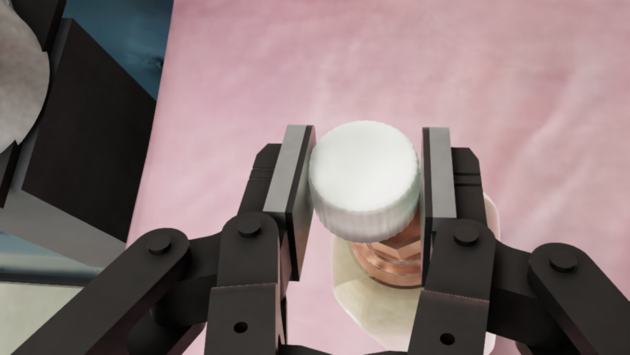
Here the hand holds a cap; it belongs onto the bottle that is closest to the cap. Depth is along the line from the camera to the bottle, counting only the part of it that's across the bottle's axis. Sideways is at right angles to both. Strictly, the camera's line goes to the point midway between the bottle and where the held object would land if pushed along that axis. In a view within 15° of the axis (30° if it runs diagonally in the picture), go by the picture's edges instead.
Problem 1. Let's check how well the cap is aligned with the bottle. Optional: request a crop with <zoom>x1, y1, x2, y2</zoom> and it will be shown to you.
<zoom>280, 80, 490, 290</zoom>
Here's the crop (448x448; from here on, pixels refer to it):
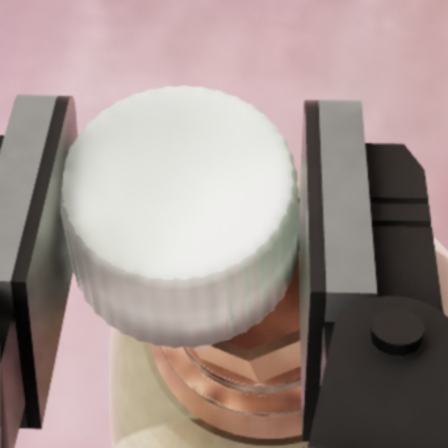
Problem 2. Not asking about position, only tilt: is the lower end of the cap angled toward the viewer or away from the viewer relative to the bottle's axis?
Toward
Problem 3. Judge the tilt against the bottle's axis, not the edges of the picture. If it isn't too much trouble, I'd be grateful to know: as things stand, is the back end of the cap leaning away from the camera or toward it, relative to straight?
Away
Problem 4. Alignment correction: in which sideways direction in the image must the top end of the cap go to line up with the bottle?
Left
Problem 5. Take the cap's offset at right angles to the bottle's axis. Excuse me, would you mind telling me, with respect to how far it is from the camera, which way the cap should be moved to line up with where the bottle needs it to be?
Nearer the camera
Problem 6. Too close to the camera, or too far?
Too far.
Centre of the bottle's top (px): x=249, y=273
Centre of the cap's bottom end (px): x=183, y=247
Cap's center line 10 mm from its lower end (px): x=179, y=205
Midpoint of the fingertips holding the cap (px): x=185, y=189
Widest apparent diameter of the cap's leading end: 228 px
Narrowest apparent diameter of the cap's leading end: 195 px
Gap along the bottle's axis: 10.9 mm
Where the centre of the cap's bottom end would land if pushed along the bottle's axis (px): x=196, y=272
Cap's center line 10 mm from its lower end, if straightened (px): x=170, y=221
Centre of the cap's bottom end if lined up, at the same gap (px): x=239, y=247
